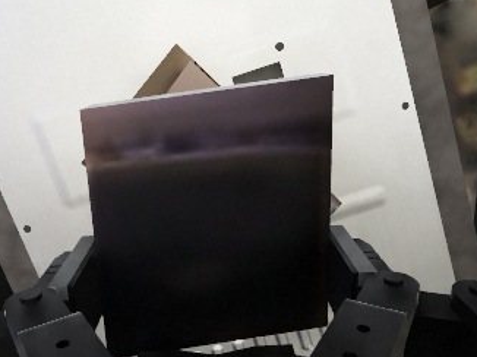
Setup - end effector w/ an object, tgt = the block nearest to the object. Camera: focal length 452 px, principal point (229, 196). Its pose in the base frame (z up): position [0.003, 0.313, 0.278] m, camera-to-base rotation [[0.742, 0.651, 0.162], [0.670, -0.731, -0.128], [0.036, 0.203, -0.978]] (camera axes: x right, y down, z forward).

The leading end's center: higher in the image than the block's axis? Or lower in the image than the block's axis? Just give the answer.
Higher
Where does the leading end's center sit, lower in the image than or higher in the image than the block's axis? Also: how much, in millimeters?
4.8 mm higher
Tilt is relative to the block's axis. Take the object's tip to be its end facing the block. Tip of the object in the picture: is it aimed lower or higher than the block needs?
higher
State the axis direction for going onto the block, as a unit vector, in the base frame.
[0.00, 0.00, -1.00]
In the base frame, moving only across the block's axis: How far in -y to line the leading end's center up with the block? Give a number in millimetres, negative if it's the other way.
3.5
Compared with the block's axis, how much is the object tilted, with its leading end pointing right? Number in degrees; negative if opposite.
-1
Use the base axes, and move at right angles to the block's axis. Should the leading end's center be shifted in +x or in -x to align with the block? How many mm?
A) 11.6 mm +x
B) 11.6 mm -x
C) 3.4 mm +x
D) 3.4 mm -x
C
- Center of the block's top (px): (212, 196)
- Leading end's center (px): (211, 212)
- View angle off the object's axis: 19 deg
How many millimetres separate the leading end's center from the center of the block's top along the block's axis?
Unclear when looking along the axis: about 48 to 69 mm. A look from the side would help.
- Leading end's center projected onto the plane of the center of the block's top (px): (211, 185)
